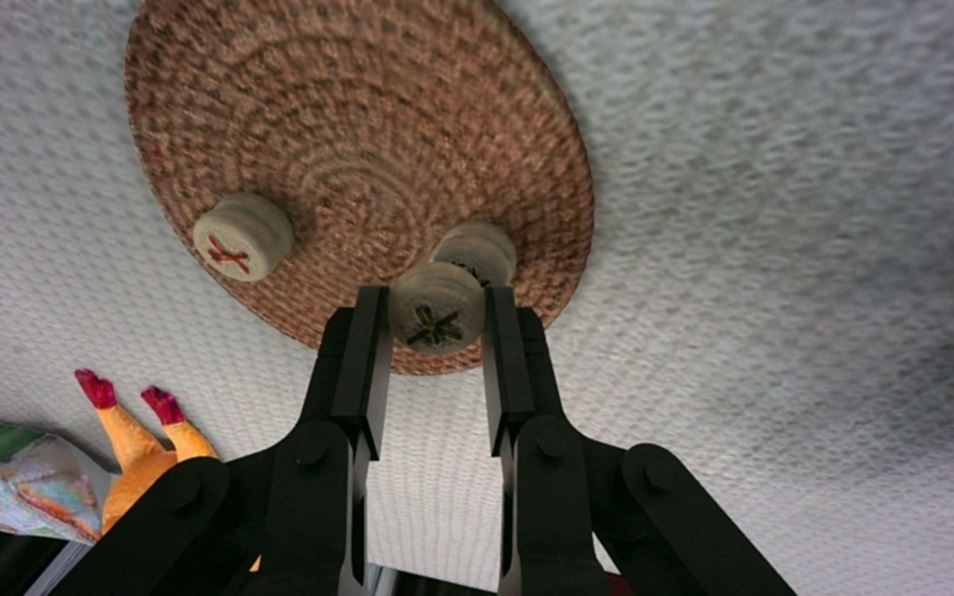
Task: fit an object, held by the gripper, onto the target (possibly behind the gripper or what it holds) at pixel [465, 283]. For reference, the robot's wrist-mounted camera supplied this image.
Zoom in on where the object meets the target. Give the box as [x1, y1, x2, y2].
[370, 170, 550, 350]
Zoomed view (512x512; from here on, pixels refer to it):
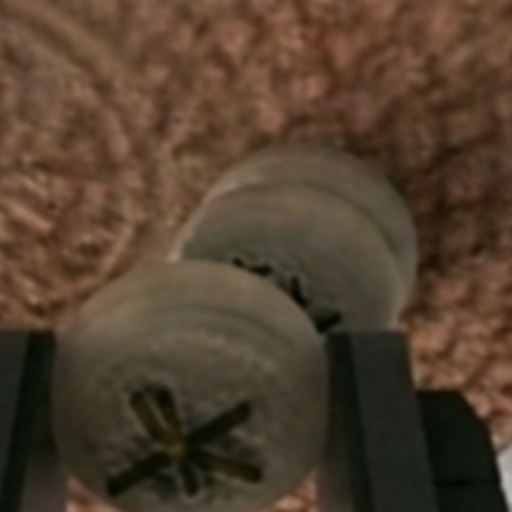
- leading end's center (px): (192, 373)
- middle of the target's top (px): (272, 321)
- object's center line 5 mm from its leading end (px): (192, 401)
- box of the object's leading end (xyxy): [57, 253, 324, 479]
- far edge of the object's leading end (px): (165, 476)
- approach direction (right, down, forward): [0.17, -0.65, 0.74]
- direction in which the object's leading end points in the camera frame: [-0.07, -0.52, 0.85]
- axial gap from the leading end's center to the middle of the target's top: 14.2 mm
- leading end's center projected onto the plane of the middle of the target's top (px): (225, 285)
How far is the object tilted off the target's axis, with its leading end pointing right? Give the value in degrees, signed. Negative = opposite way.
-10
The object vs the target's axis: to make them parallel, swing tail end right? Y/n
no
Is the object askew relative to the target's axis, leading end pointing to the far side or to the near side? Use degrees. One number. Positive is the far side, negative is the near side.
13
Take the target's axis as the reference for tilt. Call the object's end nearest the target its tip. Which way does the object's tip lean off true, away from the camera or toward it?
Away
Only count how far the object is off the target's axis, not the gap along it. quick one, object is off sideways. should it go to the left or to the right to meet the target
to the right
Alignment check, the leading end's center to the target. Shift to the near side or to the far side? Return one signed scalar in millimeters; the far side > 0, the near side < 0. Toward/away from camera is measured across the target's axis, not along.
2.7
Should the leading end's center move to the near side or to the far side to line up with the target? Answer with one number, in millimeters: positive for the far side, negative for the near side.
2.7
